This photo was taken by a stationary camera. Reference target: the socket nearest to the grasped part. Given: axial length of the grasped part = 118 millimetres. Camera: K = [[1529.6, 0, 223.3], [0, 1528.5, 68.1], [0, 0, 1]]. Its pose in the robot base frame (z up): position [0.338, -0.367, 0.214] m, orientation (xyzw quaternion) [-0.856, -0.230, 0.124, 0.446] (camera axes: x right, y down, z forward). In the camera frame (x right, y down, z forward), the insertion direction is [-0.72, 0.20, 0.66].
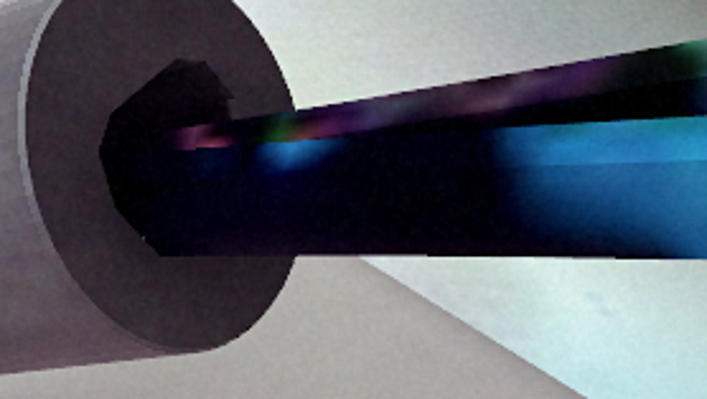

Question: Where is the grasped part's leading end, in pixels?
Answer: (171, 193)
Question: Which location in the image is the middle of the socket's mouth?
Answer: (178, 150)
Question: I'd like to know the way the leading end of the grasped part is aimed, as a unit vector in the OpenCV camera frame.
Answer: [-0.77, 0.12, 0.63]
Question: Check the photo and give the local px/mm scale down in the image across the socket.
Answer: 10.4
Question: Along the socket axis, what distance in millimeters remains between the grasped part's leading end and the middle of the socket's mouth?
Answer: 2 mm
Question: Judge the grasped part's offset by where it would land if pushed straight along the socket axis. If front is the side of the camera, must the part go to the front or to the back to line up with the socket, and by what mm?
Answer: To the back, 4 mm.
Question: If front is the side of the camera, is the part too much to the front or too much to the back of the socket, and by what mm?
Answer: Too much to the front, 4 mm.
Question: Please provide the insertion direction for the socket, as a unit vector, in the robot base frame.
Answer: [-0.84, 0.00, -0.54]
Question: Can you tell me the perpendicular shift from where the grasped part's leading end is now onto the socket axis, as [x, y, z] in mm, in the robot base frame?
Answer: [-1.0, 5.4, 1.5]
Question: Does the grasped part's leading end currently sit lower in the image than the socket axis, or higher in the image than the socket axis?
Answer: lower
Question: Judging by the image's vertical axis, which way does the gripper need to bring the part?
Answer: Up
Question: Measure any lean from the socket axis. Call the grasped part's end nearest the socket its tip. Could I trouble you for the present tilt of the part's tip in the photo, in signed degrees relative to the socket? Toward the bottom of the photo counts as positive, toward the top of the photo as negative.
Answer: -5°
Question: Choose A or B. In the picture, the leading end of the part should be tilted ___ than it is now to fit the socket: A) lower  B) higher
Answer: A
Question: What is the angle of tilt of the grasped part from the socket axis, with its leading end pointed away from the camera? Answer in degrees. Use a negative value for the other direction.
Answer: -3
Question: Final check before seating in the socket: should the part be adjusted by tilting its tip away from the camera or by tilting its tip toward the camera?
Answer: It should be adjusted by tilting its tip 3° away from the camera.
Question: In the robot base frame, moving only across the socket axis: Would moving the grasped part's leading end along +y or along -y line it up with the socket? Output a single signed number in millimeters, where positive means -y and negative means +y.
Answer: -5
